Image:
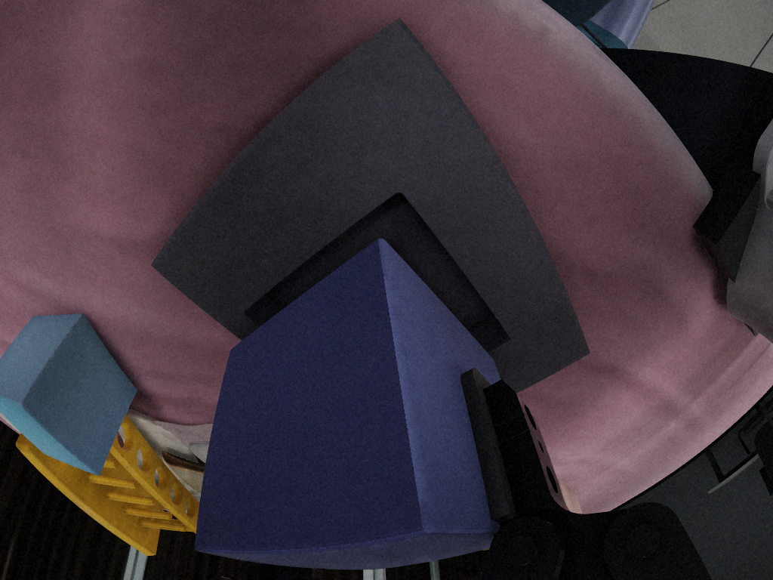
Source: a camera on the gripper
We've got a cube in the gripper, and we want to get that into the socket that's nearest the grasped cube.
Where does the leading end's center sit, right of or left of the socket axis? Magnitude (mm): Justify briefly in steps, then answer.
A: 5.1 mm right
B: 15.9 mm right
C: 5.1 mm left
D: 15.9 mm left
Leading end at (368, 357), socket at (382, 329)
Gap along the axis ≈ 6.0 mm
Pushed straight in, it lands at (368, 345)
Its miss has a component of 14.5 px left
Scale that way ≈ 2.83 px/mm
Offset = 14.5 / 2.83 = 5.1 mm
So: C
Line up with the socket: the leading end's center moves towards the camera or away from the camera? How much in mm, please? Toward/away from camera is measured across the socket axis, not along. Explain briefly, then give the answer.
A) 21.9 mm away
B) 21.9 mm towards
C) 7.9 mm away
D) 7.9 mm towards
Leading end at (368, 357), socket at (382, 329)
Gap along the axis ≈ 6.0 mm
Pushed straight in, it lands at (368, 345)
Its miss has a component of 15.9 px away from the camera
Scale that way ≈ 2.01 px/mm
Offset = 15.9 / 2.01 = 7.9 mm
So: D
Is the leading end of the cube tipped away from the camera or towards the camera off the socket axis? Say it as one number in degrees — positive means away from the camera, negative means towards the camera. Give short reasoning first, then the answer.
Leading end at (368, 357)
50 mm back along its center line: (381, 499)
If it were straight, that would be at (368, 496)
The difference has a component of 3.3 px away from the camera
At about 1.11 px/mm, that's 3.3 / 1.11 = 3.0 mm
Its back end leans asin(3.0 / 50) = 3° that way, so its leading end points towards the camera
So: -3
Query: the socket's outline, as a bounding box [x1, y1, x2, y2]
[242, 190, 511, 408]
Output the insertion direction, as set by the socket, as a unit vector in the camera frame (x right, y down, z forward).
[-0.03, -0.59, 0.80]
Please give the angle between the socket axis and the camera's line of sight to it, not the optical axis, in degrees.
43°
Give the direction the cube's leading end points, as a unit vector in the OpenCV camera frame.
[-0.10, -0.64, 0.76]
